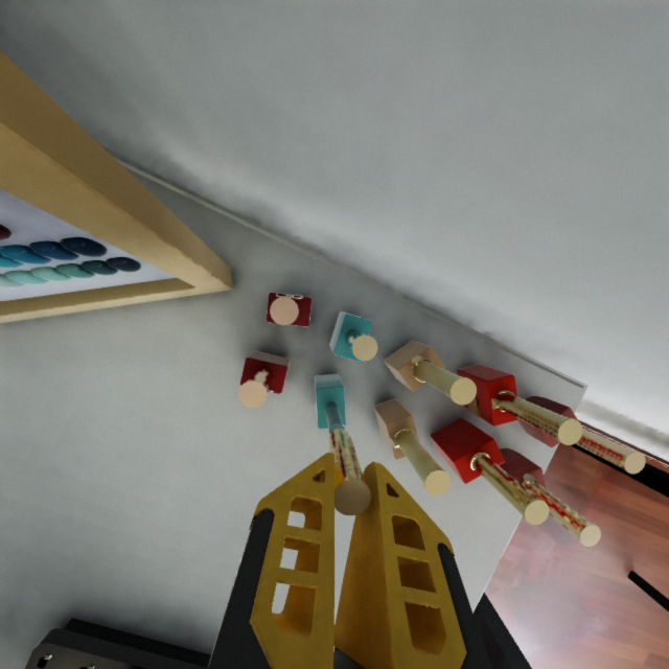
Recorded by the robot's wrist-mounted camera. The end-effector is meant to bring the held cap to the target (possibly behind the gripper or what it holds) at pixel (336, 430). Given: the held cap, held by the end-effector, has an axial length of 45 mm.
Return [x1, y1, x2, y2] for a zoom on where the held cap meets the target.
[280, 390, 390, 500]
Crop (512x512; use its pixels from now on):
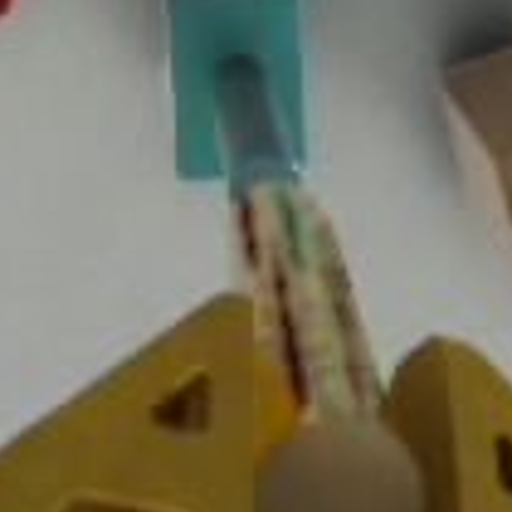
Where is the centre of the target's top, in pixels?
(264, 191)
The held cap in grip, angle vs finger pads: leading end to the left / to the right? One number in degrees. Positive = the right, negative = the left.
0
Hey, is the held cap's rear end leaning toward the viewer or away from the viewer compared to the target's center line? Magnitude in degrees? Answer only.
1° away
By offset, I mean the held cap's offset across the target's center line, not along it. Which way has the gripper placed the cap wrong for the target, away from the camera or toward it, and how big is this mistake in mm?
Toward the camera, 1.8 mm.
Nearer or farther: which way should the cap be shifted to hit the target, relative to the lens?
Farther
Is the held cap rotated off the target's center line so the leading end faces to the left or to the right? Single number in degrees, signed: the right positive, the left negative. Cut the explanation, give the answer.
1
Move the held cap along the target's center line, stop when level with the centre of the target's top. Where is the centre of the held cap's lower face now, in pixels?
(261, 178)
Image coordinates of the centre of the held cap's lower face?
(275, 232)
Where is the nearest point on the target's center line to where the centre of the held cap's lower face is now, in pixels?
(278, 246)
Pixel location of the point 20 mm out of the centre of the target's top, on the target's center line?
(284, 270)
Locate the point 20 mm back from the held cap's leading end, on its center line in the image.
(296, 330)
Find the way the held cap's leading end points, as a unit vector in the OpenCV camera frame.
[-0.09, -0.12, 0.99]
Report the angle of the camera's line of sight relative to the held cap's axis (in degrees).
28
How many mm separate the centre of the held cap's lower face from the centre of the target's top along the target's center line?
14.5 mm
